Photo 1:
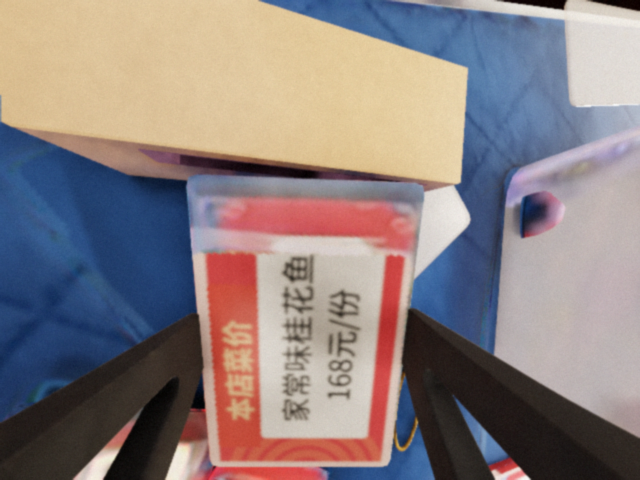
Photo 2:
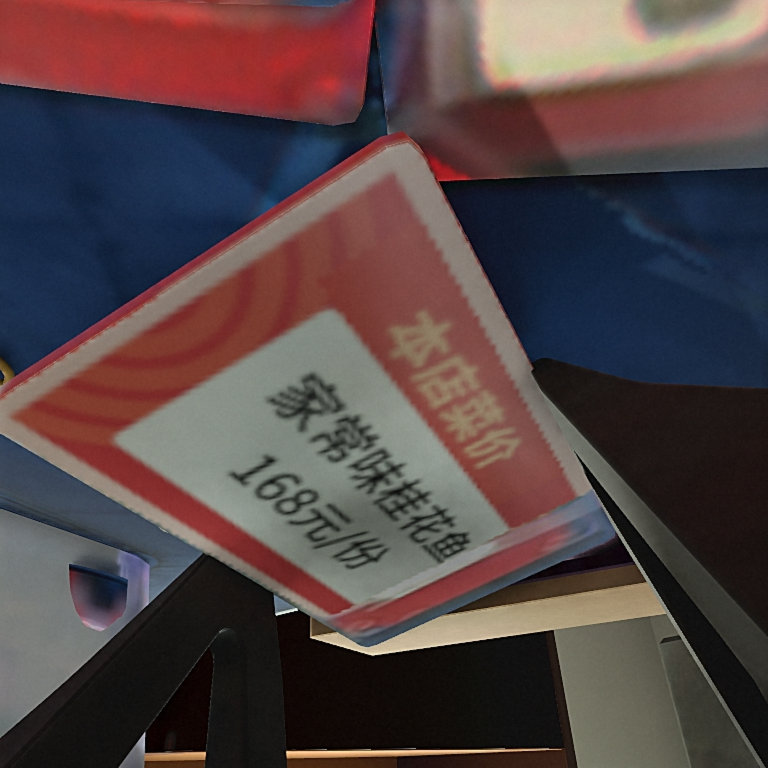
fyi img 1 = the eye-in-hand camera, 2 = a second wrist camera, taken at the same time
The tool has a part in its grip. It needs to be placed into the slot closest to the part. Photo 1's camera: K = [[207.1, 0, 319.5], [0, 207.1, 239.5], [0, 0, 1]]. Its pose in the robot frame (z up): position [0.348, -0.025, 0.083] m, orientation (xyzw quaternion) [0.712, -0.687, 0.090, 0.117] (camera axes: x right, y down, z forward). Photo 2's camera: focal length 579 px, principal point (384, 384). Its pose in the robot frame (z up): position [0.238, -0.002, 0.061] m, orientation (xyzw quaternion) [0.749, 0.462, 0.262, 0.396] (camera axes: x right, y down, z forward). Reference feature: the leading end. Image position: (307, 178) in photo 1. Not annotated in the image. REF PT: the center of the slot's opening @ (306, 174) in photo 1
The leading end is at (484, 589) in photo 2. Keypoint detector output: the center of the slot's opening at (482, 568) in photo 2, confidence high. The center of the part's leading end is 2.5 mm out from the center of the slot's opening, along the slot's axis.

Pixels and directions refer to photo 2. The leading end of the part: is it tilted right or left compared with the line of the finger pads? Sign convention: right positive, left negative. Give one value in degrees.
-0.2

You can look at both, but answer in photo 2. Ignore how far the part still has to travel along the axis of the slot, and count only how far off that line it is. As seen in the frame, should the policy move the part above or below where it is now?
Above

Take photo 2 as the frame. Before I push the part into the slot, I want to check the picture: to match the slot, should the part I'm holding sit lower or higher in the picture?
higher

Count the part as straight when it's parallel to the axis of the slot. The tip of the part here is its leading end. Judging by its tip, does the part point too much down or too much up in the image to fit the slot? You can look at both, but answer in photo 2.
down

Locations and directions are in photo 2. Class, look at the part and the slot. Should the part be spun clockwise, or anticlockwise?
clockwise

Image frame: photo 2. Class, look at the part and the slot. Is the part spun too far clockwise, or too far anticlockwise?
anticlockwise

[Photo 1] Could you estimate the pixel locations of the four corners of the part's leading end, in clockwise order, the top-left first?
(187, 173), (423, 182), (418, 183), (194, 175)

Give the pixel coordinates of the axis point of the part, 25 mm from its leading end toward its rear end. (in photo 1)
(305, 272)

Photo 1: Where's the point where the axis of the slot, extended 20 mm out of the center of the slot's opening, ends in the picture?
(303, 245)

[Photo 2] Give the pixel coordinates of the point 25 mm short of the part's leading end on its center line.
(435, 540)

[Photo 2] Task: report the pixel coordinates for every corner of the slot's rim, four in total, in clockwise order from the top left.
(352, 575), (630, 520), (642, 560), (353, 610)

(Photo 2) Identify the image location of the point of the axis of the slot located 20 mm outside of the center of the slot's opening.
(450, 543)

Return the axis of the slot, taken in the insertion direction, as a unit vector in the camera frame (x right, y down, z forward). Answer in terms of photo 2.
[0.44, 0.48, 0.76]

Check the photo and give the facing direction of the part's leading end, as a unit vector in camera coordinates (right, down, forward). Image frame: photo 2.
[0.48, 0.59, 0.65]

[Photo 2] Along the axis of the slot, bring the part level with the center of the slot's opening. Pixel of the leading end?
(488, 591)

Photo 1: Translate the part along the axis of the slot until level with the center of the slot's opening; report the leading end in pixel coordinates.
(308, 168)

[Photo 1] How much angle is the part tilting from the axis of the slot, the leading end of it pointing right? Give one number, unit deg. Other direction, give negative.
-0.9

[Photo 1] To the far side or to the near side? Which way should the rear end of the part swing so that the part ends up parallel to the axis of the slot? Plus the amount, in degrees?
9.2° to the near side
